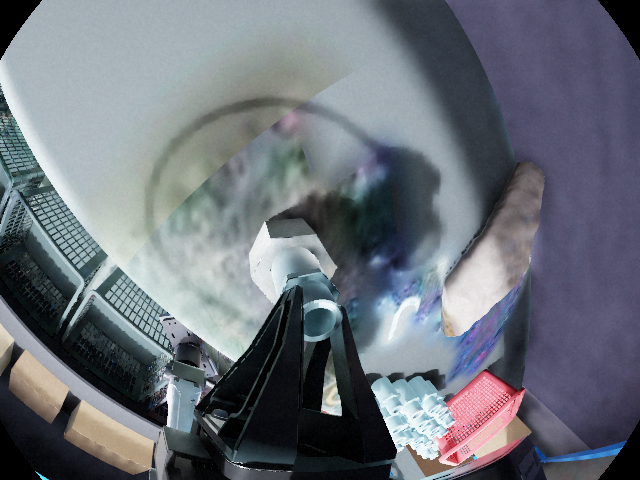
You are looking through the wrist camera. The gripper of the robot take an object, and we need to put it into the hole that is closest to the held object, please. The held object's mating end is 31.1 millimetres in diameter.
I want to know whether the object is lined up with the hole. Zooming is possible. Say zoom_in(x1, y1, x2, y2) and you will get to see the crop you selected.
zoom_in(230, 220, 390, 380)
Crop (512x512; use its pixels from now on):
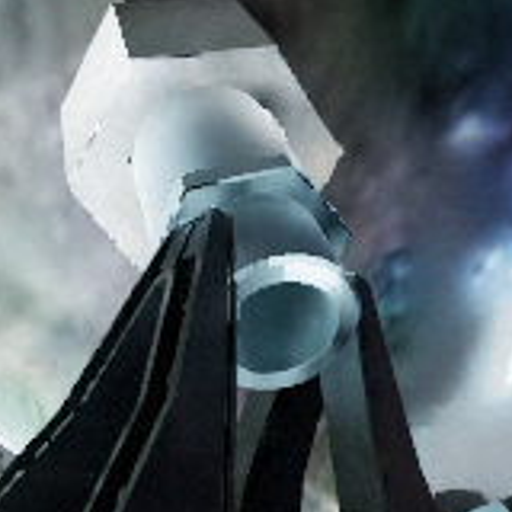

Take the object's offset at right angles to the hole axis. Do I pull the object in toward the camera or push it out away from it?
Push it out away from the camera, 4.7 mm.

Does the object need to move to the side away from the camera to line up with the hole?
Yes

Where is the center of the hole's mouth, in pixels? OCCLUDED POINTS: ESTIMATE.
(209, 170)

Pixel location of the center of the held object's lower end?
(205, 153)

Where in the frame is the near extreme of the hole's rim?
(178, 100)

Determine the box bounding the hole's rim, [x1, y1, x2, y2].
[127, 92, 289, 242]

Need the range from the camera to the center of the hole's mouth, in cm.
17.5 cm

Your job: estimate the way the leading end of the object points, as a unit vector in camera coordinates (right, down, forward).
[-0.27, -0.33, 0.90]

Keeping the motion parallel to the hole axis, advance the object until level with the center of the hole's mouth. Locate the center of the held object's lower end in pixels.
(204, 151)

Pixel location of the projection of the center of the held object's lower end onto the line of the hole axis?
(210, 172)

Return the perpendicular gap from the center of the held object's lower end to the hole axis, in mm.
4.8 mm
